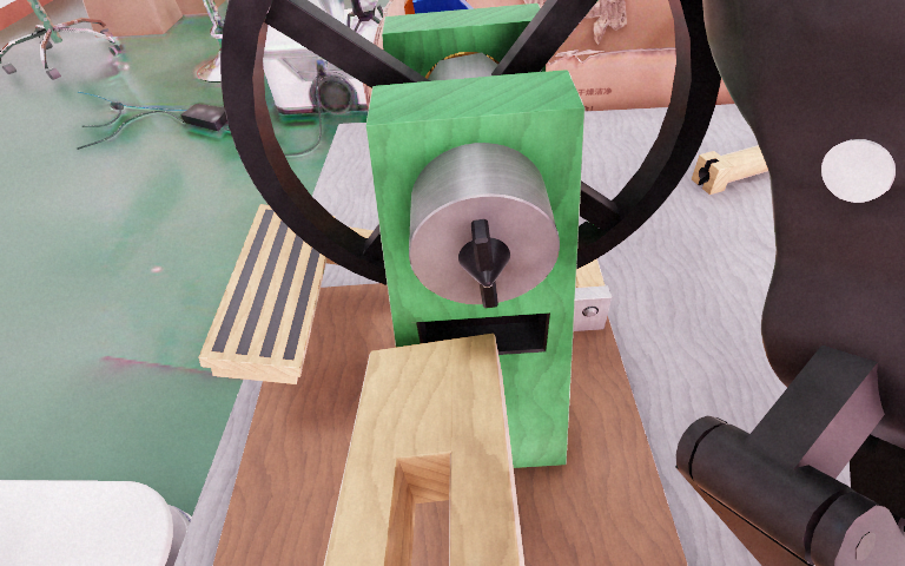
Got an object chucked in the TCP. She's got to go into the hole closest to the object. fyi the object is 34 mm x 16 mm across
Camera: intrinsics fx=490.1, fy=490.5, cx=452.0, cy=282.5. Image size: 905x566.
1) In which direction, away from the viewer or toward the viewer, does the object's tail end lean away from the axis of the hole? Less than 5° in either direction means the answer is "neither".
toward
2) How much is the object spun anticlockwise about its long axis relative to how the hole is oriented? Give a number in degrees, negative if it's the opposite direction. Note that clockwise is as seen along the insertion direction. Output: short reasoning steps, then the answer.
Across its leading end, its midline runs from (377, 371) to (498, 353)
Matched to the hole, that would run from (375, 366) to (499, 359)
So it's rolled about 7° anticlockwise
=> 7
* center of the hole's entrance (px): (484, 337)
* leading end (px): (437, 362)
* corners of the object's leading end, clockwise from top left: (369, 349), (494, 331), (502, 375), (384, 391)
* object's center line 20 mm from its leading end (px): (434, 419)
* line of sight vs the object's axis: 42°
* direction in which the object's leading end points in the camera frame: [0.00, -0.54, 0.84]
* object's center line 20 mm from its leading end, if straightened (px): (437, 430)
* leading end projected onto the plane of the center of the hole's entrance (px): (436, 343)
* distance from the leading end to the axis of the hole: 13.7 mm
